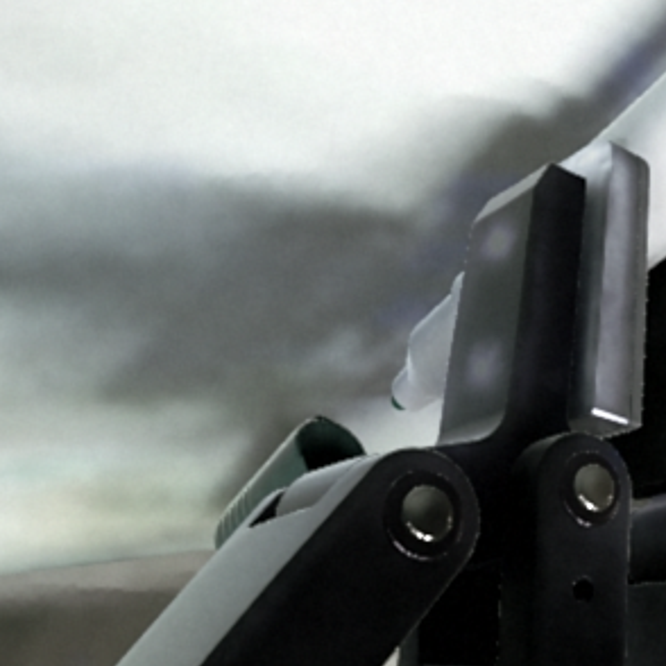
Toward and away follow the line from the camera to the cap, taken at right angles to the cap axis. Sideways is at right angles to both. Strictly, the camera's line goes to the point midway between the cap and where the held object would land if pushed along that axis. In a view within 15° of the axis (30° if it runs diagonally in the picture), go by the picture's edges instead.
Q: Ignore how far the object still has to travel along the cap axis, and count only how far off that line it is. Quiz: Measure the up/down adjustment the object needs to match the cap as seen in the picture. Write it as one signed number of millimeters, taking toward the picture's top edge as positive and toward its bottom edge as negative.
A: +1.8 mm
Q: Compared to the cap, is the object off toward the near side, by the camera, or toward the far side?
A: Toward the near side, 2.5 mm.
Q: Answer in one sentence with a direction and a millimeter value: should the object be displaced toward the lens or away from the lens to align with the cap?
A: It should be displaced 2.5 mm away from the lens.
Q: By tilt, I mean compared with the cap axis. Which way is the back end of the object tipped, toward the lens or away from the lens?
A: Toward the lens
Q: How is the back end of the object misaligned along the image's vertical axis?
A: Tilted down
